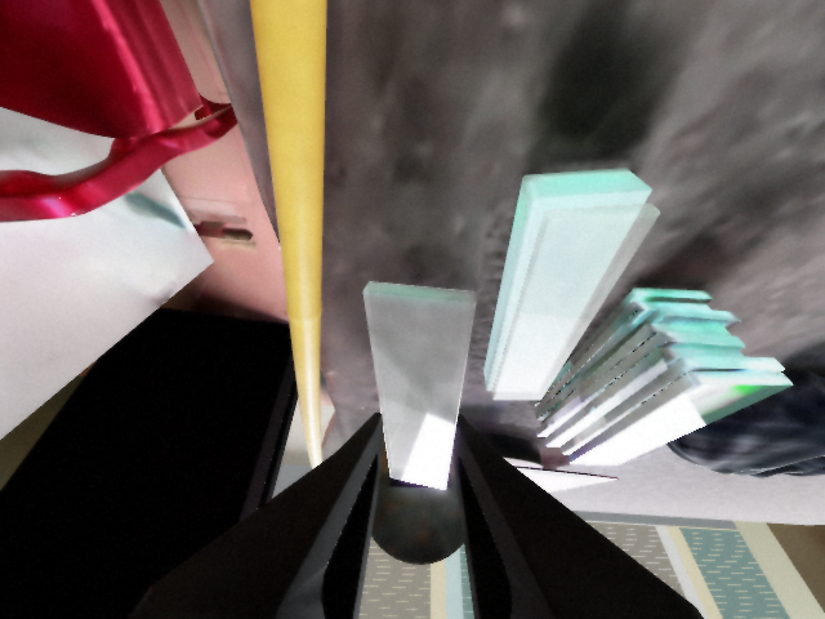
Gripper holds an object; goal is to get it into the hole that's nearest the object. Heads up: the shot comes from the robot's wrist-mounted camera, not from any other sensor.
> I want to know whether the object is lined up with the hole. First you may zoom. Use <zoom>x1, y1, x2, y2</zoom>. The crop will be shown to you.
<zoom>330, 350, 520, 540</zoom>
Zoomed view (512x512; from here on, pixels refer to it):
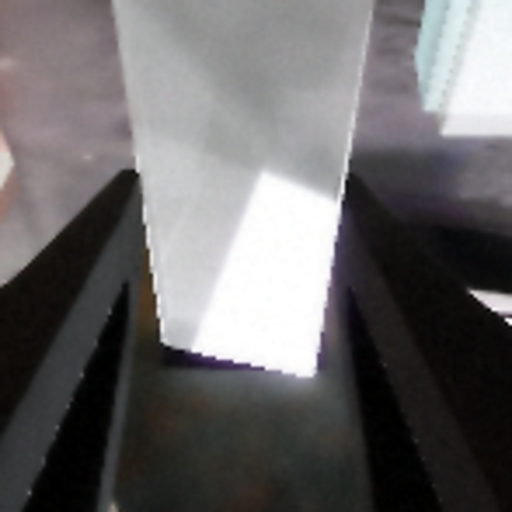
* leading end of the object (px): (239, 347)
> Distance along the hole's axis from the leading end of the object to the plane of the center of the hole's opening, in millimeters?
Can't tell exactly when looking along the axis: about 0 to 14 mm. A look from the side would settle it.
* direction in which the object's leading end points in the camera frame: [0.01, 0.80, 0.60]
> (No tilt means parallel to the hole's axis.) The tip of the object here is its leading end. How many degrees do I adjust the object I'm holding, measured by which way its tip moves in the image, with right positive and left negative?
5°
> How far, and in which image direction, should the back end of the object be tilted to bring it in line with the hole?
5° to the left
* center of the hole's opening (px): (239, 349)
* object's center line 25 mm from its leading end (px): (239, 288)
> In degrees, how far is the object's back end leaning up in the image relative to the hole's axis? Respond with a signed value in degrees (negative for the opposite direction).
11
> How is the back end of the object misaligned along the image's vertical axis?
Tilted up
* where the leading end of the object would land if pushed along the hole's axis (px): (240, 351)
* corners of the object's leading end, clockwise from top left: (169, 319), (315, 350), (313, 378), (163, 345)
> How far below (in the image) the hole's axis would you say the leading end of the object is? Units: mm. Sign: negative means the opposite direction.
0.3
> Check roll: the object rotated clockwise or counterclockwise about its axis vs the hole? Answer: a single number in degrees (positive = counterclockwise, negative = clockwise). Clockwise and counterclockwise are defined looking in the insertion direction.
-9
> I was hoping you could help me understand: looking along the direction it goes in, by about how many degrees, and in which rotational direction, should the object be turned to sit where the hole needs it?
9° counterclockwise
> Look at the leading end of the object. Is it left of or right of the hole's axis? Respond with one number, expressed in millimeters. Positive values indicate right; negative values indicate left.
0.2
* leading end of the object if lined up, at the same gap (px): (238, 346)
